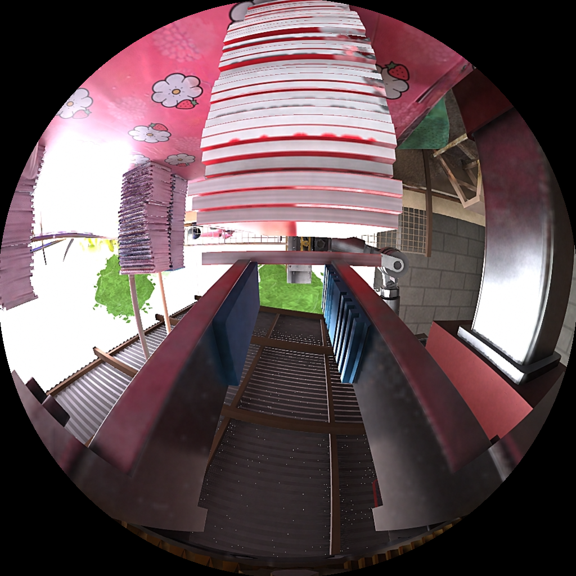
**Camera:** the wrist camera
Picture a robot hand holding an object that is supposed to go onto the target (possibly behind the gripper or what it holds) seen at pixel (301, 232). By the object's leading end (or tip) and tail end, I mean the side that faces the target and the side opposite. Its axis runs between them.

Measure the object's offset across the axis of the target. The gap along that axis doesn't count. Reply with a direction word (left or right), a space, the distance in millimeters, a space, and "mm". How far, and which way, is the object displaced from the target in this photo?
left 7.5 mm
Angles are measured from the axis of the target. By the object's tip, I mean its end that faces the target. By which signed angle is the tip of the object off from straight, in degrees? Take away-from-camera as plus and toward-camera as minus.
+4°
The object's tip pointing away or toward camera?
away
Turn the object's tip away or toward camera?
toward
